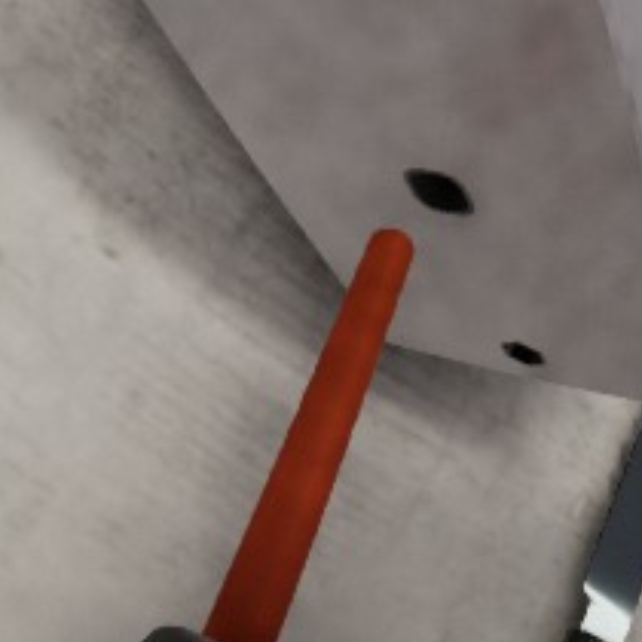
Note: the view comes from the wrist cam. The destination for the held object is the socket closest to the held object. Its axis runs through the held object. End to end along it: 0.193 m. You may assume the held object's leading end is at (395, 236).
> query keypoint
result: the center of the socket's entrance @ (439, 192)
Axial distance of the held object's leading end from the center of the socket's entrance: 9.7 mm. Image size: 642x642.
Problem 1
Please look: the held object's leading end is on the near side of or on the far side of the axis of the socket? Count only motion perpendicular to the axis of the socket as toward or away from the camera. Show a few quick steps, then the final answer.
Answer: Leading end at (395, 236), socket at (439, 192)
Gap along the axis ≈ 9.7 mm
Pushed straight in, it lands at (430, 174)
Its miss has a component of 12.4 px to the near side
Scale that way ≈ 4.2 px/mm
Offset = 12.4 / 4.2 = 3.0 mm
Answer: near side
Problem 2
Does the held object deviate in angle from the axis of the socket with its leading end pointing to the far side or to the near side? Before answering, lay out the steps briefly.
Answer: If it were straight, the held object would be seen about 64° from end-on
It's seen about 60° from end-on
Its back end leans 64 - 60 = 4° to the near side, so its leading end points to the far side
Answer: far side
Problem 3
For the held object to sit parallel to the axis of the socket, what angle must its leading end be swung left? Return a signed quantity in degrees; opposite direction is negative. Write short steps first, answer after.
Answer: Leading end at (395, 236)
30 mm back along its center line: (301, 480)
If it were straight, that would be at (265, 466)
The difference has a component of 38.3 px right
At about 10.1 px/mm, that's 38.3 / 10.1 = 3.8 mm
Its back end leans asin(3.8 / 30) = 7° that way, so its leading end points left
Answer: -7
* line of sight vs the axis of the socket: 60 degrees
